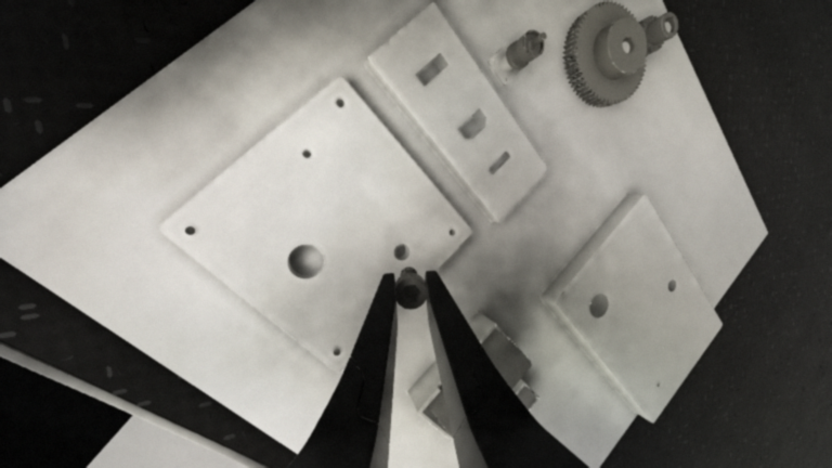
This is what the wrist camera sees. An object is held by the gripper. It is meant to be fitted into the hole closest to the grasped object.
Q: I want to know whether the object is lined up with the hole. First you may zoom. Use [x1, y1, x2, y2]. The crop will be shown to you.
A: [350, 210, 460, 320]
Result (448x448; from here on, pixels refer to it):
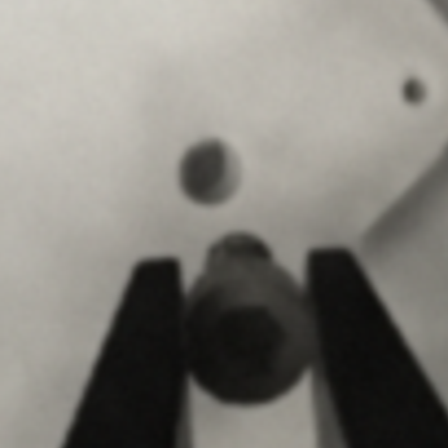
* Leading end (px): (238, 265)
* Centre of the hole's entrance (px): (212, 172)
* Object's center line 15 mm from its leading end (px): (243, 302)
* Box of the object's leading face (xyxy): [204, 231, 272, 299]
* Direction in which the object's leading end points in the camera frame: [-0.06, -0.12, 0.99]
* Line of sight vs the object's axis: 15 degrees
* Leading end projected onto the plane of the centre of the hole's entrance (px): (189, 227)
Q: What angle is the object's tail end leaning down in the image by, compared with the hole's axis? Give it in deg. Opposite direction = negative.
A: +2
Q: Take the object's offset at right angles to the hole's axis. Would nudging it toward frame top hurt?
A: No
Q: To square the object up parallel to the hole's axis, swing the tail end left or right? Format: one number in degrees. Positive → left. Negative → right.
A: -15
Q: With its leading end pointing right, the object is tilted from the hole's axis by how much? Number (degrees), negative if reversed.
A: +15
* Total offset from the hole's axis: 8 mm
